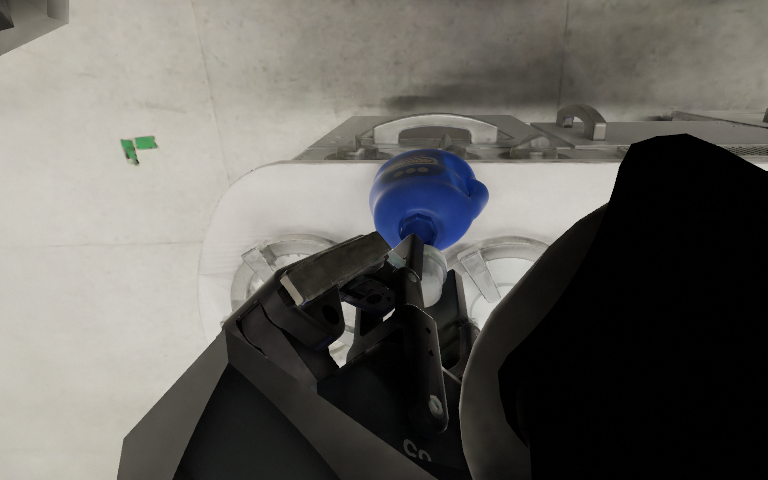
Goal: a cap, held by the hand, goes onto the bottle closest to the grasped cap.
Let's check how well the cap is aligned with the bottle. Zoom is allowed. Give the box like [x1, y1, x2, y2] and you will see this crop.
[360, 190, 500, 330]
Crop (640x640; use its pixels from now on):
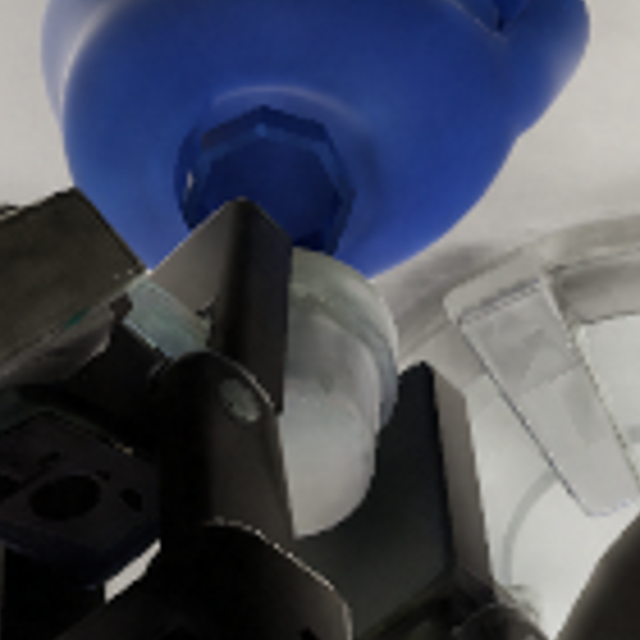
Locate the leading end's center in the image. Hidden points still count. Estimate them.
(284, 339)
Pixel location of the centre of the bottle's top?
(267, 206)
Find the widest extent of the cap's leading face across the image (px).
222
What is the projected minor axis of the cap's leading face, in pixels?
185
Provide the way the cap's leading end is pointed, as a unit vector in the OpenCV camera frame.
[0.10, -0.50, 0.86]
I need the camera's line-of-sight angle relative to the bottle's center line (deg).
22
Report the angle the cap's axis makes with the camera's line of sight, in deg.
33
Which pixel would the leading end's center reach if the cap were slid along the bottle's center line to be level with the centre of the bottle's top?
(284, 300)
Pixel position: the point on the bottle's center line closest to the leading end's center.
(267, 242)
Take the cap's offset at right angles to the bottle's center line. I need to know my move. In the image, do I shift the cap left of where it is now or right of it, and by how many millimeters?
Left of it, 2.0 mm
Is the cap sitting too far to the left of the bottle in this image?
No
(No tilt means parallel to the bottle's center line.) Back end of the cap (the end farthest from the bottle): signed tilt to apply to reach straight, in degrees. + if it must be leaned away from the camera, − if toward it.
-7°
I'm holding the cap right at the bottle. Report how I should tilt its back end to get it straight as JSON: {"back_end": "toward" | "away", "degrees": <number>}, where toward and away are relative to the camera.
{"back_end": "toward", "degrees": 7}
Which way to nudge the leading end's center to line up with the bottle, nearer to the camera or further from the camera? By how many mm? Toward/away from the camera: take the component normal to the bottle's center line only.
11.8 mm nearer
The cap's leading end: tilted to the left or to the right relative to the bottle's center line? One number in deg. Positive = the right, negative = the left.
1
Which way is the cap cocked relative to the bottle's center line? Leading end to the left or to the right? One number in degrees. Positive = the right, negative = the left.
1
